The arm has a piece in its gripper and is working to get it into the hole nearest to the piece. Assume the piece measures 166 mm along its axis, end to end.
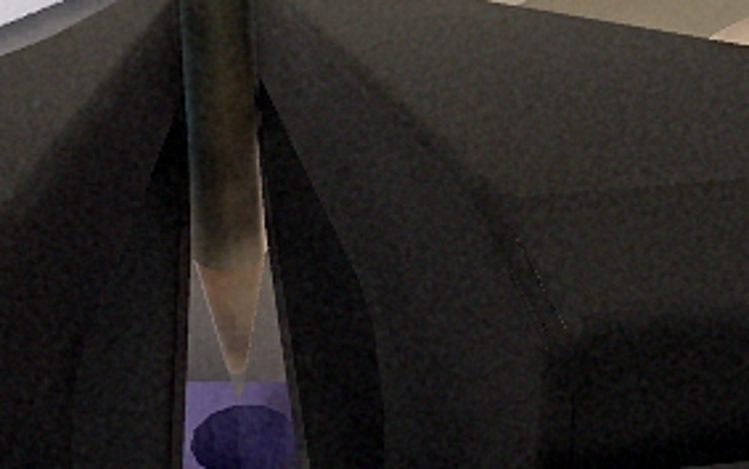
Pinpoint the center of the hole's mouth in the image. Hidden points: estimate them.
(243, 438)
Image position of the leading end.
(239, 406)
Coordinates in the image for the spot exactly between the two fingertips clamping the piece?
(216, 25)
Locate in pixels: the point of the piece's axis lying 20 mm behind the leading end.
(227, 213)
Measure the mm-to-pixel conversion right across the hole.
10.1
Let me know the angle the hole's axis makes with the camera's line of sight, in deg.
54.7
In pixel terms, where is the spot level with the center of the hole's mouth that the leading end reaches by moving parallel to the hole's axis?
(240, 416)
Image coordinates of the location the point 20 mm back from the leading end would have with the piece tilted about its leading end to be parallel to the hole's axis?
(226, 215)
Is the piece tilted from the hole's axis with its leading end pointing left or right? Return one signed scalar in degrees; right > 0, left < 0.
-0.4
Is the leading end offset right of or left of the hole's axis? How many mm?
0.2 mm left
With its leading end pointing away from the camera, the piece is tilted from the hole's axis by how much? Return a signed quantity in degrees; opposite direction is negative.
-1.2
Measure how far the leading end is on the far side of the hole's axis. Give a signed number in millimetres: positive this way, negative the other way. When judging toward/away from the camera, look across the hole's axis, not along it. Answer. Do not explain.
3.4
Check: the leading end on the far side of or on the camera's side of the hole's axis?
far side
